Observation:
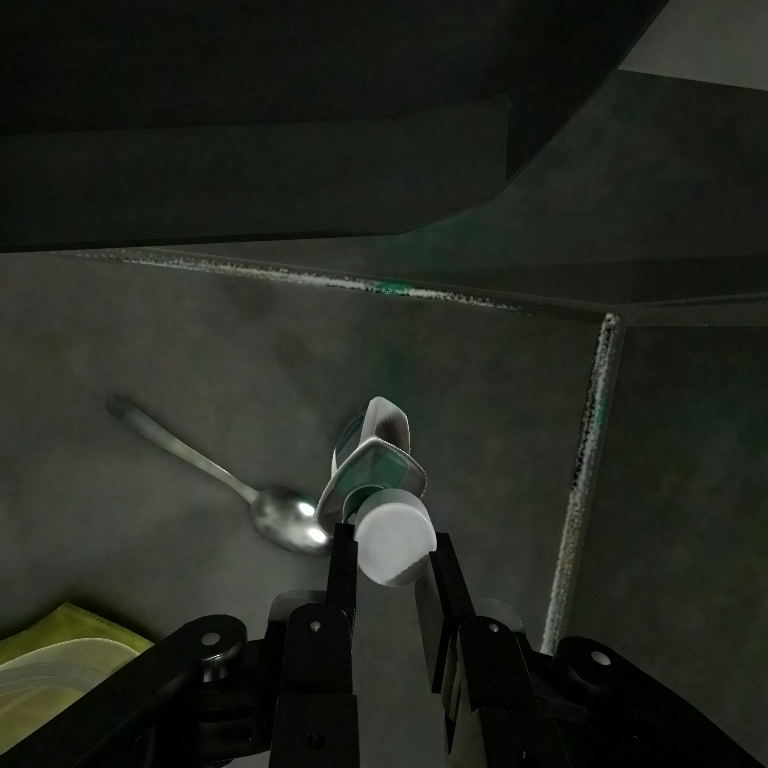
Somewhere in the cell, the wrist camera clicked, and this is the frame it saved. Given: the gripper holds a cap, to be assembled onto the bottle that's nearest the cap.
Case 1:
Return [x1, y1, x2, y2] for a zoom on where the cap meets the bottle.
[290, 400, 460, 570]
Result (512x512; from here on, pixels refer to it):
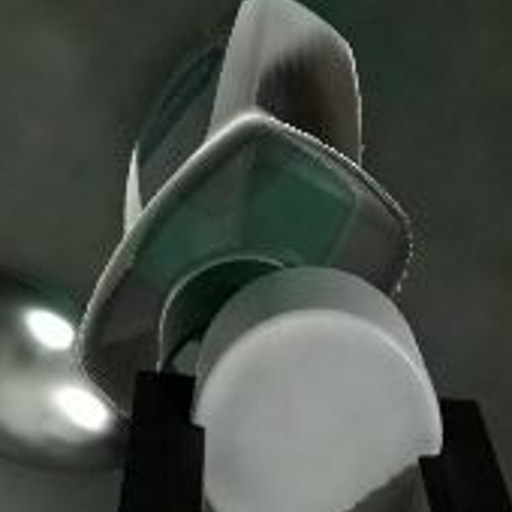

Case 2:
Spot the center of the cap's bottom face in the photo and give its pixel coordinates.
[309, 378]

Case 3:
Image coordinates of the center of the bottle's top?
[245, 400]

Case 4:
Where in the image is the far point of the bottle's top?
[251, 485]

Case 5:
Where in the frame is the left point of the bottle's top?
[153, 406]

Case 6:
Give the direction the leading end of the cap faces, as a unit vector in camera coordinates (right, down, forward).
[-0.01, 0.01, 1.00]

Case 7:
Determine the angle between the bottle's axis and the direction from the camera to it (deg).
27

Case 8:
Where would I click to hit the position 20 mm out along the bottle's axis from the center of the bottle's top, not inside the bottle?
[246, 498]

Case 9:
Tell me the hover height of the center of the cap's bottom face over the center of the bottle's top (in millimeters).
8.4

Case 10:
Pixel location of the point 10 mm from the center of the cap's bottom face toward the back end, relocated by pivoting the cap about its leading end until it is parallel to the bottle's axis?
[314, 426]

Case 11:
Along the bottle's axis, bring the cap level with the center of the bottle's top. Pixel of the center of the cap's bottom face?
[305, 343]

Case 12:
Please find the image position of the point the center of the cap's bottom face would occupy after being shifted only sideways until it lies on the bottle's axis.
[246, 438]

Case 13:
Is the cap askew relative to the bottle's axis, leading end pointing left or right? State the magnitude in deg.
0°

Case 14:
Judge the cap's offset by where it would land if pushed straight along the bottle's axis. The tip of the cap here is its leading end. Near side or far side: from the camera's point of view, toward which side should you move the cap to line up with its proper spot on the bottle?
Far side

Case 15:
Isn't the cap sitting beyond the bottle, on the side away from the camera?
No

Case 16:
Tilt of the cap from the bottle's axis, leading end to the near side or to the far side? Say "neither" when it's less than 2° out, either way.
far side

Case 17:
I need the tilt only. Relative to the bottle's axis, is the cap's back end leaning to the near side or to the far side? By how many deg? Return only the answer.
10° to the near side
